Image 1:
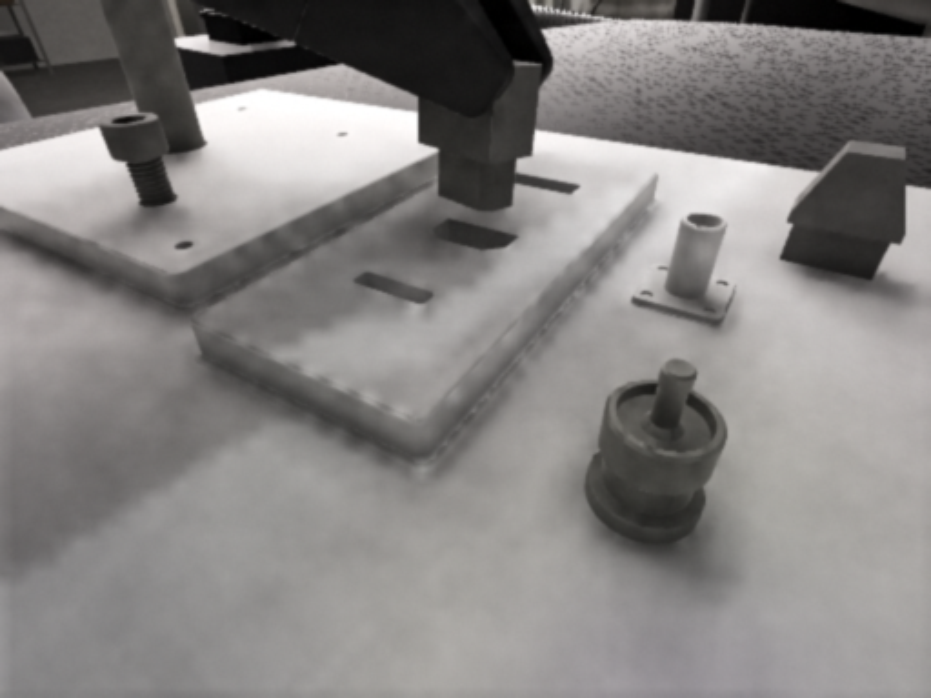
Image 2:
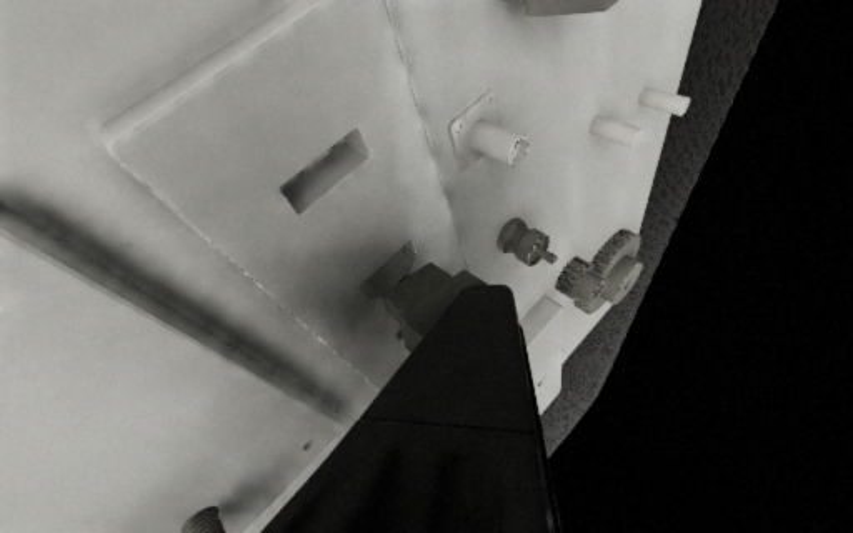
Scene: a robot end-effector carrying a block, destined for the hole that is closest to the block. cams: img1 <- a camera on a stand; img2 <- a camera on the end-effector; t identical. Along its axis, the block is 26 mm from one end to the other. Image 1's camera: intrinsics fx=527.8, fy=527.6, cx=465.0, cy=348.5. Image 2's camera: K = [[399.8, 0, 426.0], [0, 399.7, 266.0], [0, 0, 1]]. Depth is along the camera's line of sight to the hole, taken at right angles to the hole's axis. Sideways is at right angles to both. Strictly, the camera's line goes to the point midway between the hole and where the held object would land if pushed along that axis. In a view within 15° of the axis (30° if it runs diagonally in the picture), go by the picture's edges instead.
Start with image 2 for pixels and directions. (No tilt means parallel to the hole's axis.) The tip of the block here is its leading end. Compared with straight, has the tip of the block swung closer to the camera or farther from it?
farther
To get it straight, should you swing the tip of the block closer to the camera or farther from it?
closer
